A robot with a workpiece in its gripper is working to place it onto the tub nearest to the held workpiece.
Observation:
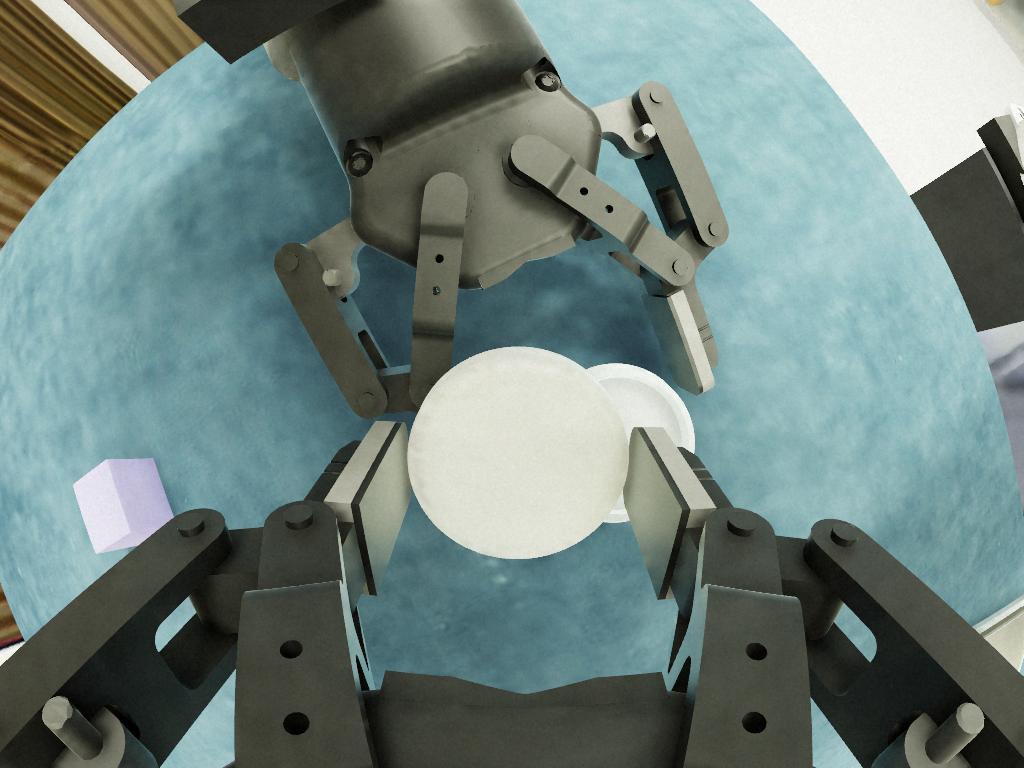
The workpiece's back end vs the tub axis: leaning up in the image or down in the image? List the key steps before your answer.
Leading end at (517, 451)
10 mm back along its center line: (518, 466)
If it were straight, that would be at (516, 453)
The difference has a component of 13.2 px down in the image
At about 4.13 px/mm, that's 13.2 / 4.13 = 3.2 mm
Its back end leans asin(3.2 / 10) = 19° that way, so its leading end points up in the image
=> down
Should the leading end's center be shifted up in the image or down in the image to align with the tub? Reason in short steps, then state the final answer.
Leading end at (517, 451), tub at (623, 445)
Gap along the axis ≈ 9.2 mm
Pushed straight on, it lands at (518, 449)
Its miss has a component of 2.9 px down in the image
Scale that way ≈ 3.53 px/mm
Offset = 2.9 / 3.53 = 0.8 mm
=> up
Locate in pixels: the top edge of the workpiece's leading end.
(518, 346)
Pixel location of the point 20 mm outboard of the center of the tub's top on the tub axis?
(639, 449)
